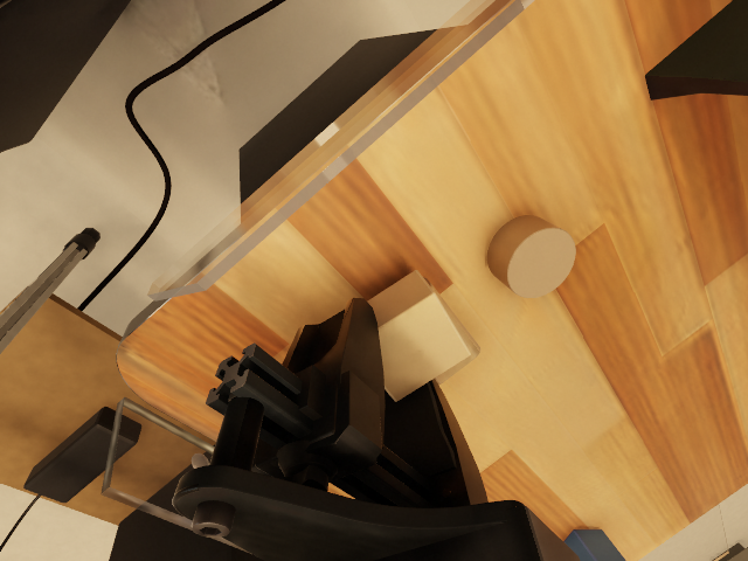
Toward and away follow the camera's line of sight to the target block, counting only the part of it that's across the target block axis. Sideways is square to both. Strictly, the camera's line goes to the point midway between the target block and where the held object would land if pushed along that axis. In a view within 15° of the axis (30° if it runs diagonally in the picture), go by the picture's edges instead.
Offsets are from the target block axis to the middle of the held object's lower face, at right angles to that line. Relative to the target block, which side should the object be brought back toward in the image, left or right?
Right

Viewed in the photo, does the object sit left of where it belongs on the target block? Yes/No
Yes

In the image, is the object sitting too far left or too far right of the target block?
Left

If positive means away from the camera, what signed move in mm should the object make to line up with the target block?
+19.3 mm

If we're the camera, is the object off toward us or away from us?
toward us

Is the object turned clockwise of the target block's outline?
Yes.

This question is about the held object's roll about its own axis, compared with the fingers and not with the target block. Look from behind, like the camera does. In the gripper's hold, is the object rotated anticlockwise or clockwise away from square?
It's rotated clockwise by 6 degrees.

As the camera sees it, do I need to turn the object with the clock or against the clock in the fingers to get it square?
against

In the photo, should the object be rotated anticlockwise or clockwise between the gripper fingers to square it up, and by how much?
It should be rotated 6° anticlockwise between the fingers.
